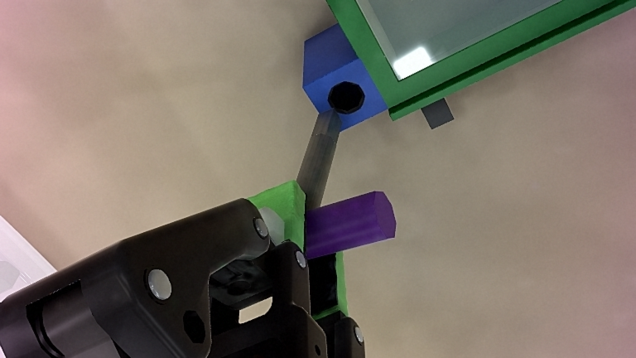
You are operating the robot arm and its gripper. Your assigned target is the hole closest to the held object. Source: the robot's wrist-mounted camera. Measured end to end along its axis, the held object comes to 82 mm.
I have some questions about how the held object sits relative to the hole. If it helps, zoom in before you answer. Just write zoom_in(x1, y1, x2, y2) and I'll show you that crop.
zoom_in(270, 60, 390, 180)
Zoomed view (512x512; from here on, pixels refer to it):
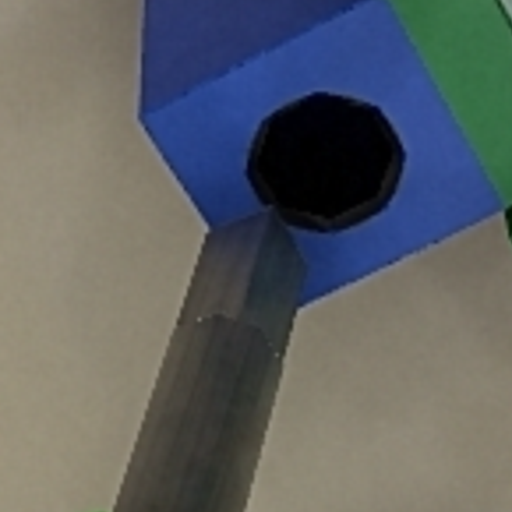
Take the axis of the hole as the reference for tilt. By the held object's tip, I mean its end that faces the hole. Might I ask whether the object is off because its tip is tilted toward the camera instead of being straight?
Yes
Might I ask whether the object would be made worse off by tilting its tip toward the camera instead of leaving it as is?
Yes
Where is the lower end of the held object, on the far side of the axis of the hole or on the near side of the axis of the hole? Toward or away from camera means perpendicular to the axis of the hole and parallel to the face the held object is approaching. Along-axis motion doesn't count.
far side
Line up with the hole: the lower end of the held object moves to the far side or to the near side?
near side
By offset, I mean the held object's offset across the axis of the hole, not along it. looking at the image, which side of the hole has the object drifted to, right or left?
left
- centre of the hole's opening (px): (325, 164)
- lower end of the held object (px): (262, 235)
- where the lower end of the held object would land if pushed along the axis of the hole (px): (261, 216)
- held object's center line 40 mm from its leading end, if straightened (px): (272, 466)
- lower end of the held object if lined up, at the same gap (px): (327, 183)
